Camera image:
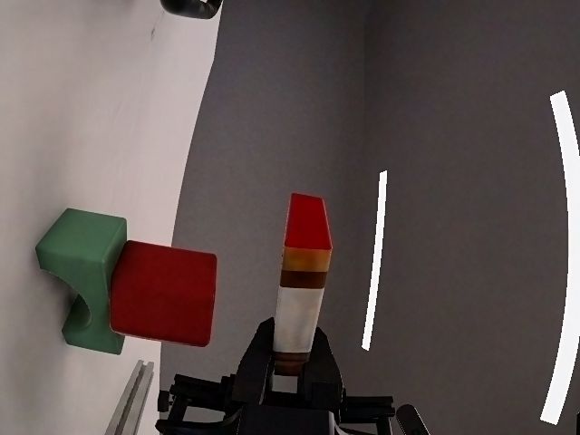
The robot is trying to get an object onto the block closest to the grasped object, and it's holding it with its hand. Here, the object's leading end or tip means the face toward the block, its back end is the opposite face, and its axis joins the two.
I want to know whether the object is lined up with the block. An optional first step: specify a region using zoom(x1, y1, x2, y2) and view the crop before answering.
zoom(130, 130, 390, 390)
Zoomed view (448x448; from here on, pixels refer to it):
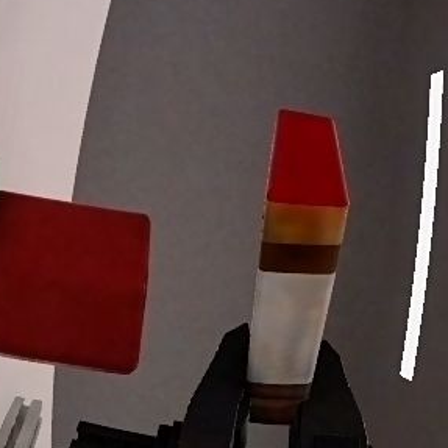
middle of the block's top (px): (141, 295)
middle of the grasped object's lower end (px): (257, 268)
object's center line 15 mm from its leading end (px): (313, 274)
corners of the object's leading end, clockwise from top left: (276, 103), (254, 309), (240, 425), (264, 192)
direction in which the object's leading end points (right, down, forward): [-0.99, -0.11, 0.00]
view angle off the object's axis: 89.5 deg
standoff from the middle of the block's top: 30 mm
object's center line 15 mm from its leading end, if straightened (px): (309, 273)
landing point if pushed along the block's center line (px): (145, 255)
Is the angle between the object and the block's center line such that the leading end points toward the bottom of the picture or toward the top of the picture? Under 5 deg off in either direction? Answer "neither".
neither
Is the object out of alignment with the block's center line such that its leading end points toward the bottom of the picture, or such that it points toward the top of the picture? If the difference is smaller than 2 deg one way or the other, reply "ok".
ok
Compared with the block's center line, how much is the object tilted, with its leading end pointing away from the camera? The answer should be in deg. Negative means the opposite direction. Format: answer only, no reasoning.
16.4
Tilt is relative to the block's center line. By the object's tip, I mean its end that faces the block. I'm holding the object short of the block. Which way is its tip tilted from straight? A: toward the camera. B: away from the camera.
B
